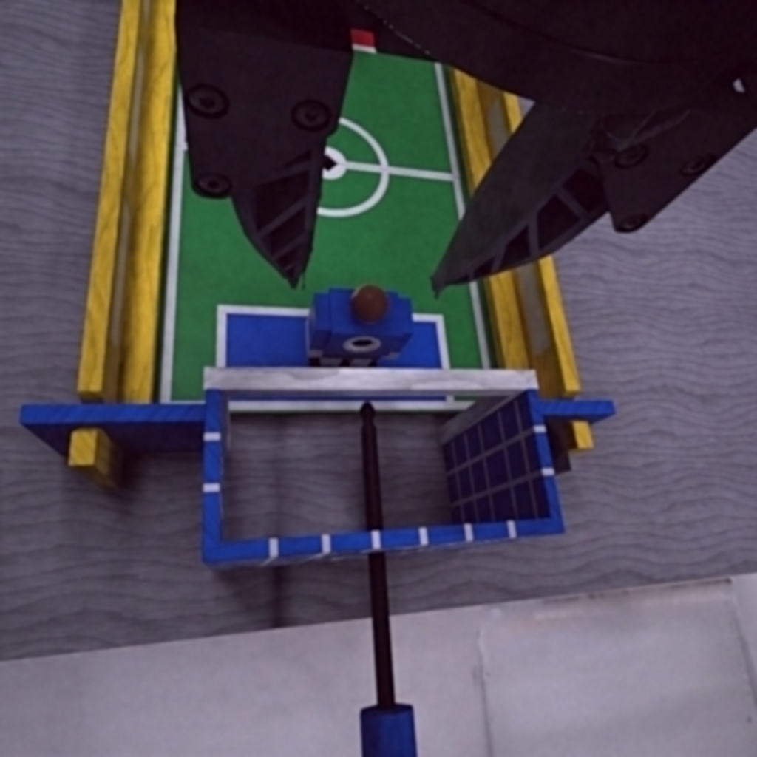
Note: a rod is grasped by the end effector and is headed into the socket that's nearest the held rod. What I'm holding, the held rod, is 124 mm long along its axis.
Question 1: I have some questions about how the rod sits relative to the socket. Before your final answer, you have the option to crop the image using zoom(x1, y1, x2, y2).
zoom(230, 300, 410, 480)
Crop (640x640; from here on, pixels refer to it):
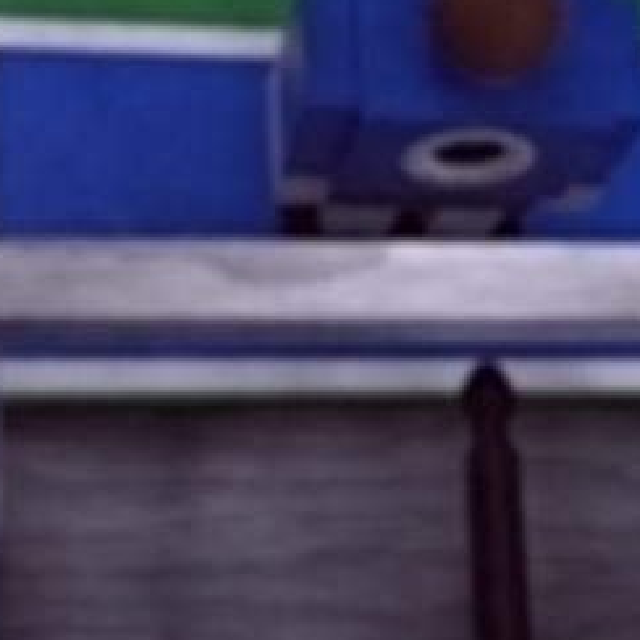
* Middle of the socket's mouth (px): (468, 158)
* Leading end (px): (485, 364)
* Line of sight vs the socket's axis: 67°
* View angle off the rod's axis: 72°
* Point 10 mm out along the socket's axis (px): (476, 261)
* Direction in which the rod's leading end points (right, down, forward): [-0.07, -0.93, 0.35]
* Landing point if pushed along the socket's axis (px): (469, 165)
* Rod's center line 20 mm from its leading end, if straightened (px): (503, 589)

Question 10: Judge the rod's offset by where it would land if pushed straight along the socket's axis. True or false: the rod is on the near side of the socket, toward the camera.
False

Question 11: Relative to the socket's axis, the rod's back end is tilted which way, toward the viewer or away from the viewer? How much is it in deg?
Toward, 1°

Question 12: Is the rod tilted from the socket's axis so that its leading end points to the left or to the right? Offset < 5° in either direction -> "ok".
ok
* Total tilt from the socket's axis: 1°
